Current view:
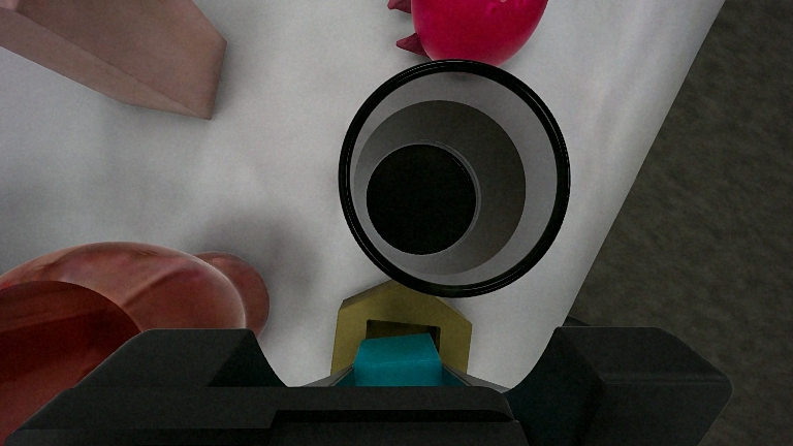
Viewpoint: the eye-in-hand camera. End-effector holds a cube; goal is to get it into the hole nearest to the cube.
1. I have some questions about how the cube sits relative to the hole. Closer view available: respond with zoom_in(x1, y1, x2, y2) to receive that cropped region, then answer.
zoom_in(310, 260, 480, 430)
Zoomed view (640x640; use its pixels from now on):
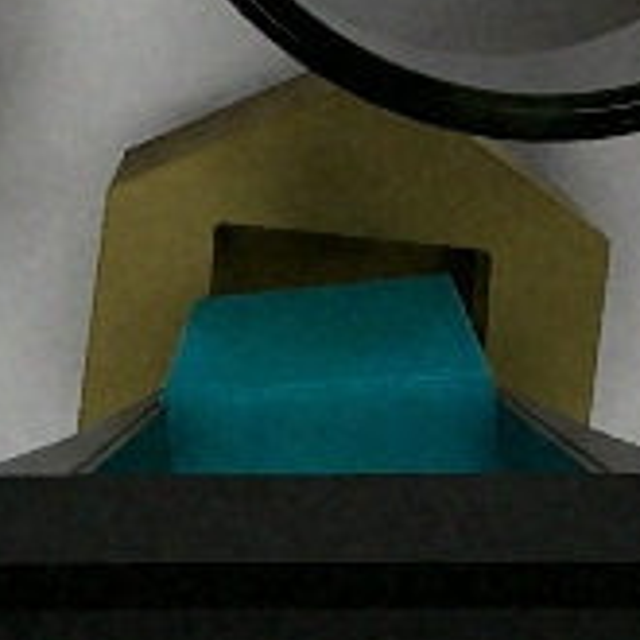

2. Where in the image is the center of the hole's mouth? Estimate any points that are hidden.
[345, 365]

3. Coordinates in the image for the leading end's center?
[337, 403]

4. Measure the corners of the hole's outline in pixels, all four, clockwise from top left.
[216, 221], [503, 251], [472, 506], [184, 481]

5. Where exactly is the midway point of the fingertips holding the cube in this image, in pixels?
[326, 414]

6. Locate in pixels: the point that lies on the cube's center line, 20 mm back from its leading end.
[344, 464]

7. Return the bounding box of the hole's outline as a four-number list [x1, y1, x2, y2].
[184, 221, 503, 506]

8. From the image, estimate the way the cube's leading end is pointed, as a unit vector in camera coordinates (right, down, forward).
[-0.04, 0.08, 1.00]

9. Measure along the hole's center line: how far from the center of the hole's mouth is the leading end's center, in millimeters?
3.4 mm

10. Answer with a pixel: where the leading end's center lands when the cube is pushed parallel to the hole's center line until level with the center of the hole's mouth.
[336, 393]

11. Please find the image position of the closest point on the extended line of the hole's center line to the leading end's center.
[347, 375]

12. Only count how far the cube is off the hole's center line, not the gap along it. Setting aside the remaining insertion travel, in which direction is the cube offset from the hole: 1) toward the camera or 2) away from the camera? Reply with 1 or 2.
2

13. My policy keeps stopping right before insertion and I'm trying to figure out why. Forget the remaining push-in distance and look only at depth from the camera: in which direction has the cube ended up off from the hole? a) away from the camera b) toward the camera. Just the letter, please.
a

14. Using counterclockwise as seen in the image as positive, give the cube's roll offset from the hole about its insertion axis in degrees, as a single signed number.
12

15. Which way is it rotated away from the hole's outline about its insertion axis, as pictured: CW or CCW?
CCW

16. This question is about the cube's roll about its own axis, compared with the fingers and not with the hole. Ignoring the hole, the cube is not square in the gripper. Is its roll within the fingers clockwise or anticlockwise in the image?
Anticlockwise

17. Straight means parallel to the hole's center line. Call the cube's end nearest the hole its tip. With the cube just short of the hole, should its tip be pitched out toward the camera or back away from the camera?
Out toward the camera

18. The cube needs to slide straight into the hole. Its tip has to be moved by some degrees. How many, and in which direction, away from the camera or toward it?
4 degrees, toward the camera.
